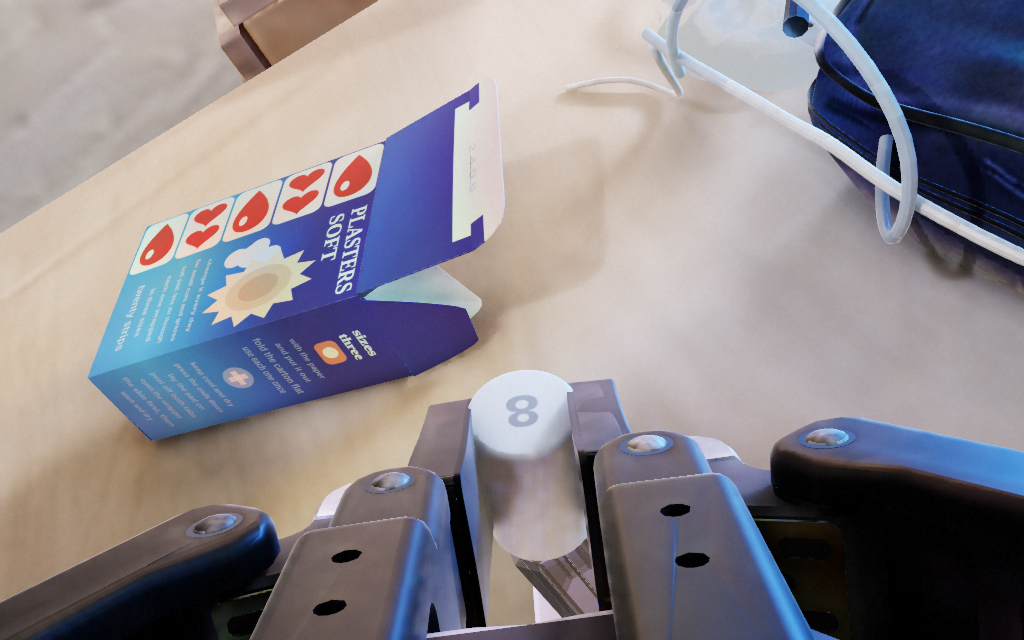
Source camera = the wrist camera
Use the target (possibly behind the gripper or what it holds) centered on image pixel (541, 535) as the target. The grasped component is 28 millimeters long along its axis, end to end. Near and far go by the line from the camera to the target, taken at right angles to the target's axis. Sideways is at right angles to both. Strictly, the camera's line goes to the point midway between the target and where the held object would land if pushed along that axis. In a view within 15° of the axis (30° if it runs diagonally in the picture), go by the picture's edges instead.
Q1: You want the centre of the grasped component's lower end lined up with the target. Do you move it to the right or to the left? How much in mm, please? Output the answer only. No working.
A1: Left, 2 mm
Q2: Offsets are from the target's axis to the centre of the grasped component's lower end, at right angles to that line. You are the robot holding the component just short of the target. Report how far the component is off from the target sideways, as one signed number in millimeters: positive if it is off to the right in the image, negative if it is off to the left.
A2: +2 mm
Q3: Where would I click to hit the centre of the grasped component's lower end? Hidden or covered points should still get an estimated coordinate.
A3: (541, 514)
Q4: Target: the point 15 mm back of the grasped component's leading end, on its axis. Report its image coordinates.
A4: (531, 461)
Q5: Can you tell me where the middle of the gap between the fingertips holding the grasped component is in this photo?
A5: (529, 450)
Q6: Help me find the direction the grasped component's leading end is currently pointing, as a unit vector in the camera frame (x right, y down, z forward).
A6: [0.13, 0.70, 0.71]
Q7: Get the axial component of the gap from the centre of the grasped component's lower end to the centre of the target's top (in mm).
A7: 6 mm
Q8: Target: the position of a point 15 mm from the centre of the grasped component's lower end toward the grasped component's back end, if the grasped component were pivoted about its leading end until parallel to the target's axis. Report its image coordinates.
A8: (504, 468)
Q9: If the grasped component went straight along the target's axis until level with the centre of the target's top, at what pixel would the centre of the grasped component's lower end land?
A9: (555, 531)
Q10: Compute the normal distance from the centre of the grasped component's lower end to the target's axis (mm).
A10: 3 mm
